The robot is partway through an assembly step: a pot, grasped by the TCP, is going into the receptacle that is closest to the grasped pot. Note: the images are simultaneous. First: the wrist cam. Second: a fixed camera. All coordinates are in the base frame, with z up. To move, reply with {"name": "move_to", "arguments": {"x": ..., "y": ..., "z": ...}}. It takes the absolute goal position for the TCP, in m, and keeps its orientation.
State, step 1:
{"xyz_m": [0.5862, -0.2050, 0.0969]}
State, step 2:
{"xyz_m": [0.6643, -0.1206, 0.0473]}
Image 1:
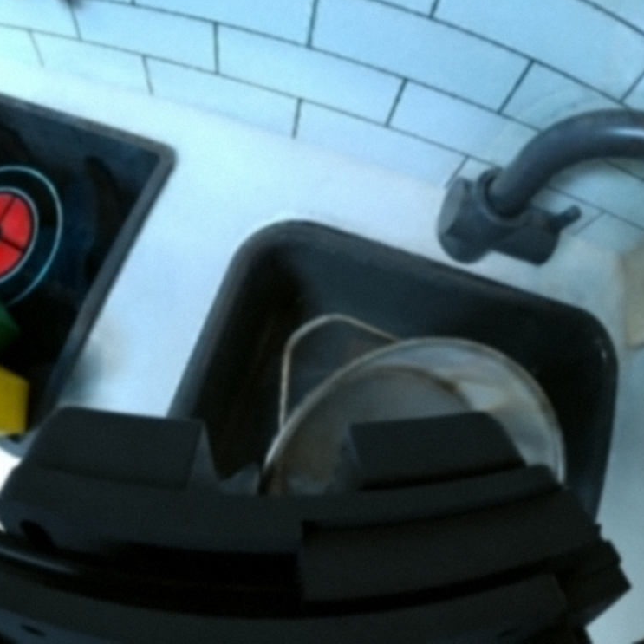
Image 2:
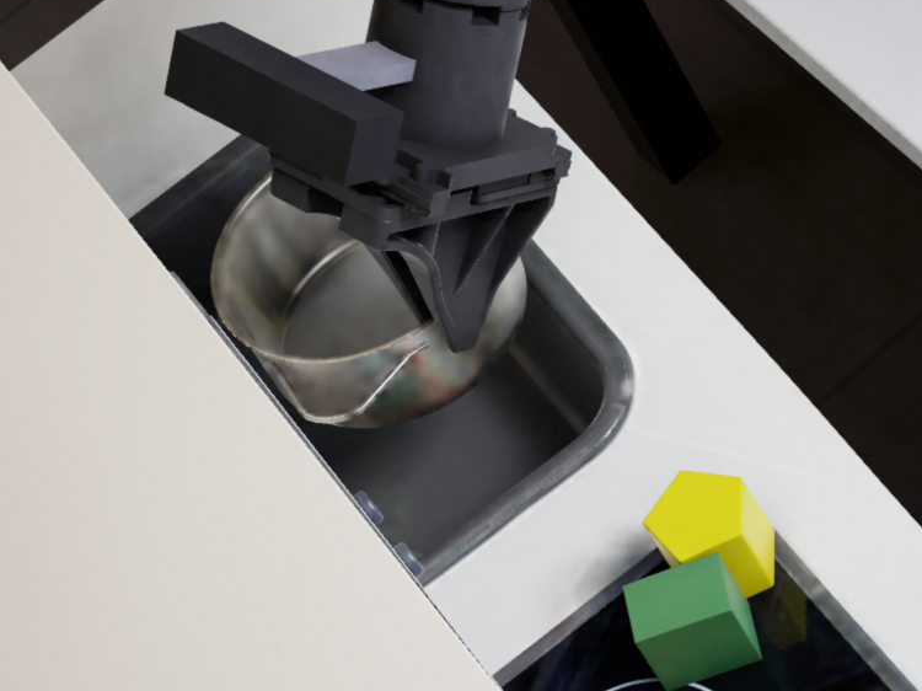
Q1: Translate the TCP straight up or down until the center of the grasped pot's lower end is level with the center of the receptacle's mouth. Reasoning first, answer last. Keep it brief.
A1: Now at [0.6643, -0.1206, 0.0473]
Move by [0.0000, 0.0000, -0.0074]
x: 0.6643 + 0.0000 = 0.6643
y: -0.1206 + 0.0000 = -0.1206
z: 0.0473 - 0.0074 = 0.0399
Final answer: {"name": "move_to", "arguments": {"x": 0.6643, "y": -0.1206, "z": 0.0399}}
